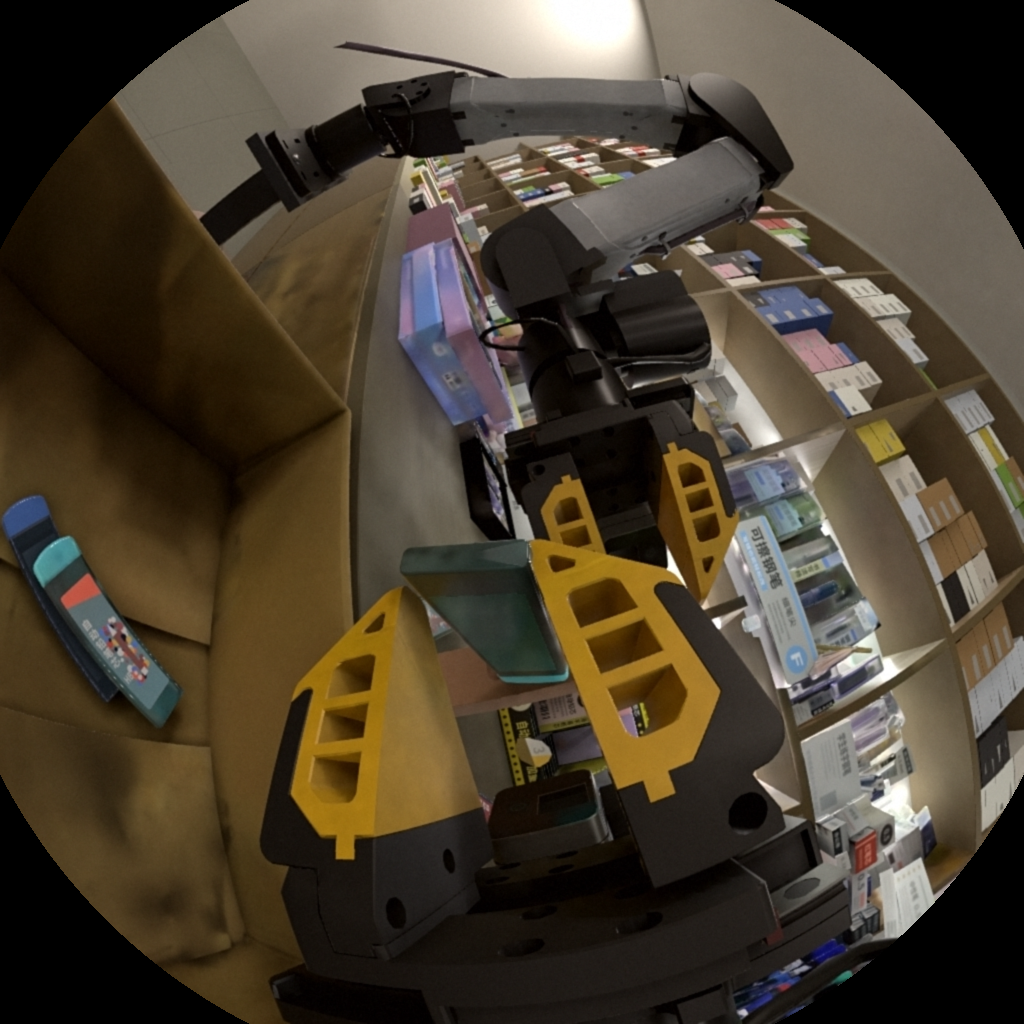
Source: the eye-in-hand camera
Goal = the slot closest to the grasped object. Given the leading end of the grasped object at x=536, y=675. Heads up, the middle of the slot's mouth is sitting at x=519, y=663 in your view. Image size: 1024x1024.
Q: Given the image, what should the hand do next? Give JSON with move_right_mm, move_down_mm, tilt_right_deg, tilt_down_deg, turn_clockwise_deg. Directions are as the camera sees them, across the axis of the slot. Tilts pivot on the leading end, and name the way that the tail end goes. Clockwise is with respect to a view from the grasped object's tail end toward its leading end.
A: {"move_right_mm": -10.8, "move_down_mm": -8.3, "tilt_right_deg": -6, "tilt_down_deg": 4, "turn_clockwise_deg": -11}
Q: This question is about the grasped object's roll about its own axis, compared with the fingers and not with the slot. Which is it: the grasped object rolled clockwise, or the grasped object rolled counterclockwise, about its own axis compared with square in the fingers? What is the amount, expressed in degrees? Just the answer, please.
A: clockwise, 16 degrees
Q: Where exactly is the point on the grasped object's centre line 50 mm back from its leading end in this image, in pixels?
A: x=515, y=644
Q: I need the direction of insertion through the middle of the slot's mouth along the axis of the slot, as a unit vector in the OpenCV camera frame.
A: [0.29, 0.52, 0.80]
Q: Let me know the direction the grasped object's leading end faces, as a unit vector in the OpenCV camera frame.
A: [0.20, 0.59, 0.78]
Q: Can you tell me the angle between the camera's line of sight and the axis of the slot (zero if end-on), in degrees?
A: 20 degrees
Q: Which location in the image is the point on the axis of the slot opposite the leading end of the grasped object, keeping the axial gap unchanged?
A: x=514, y=659
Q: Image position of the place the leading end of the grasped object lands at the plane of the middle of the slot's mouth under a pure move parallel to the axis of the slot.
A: x=540, y=677
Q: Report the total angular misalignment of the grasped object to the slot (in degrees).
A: 7 degrees
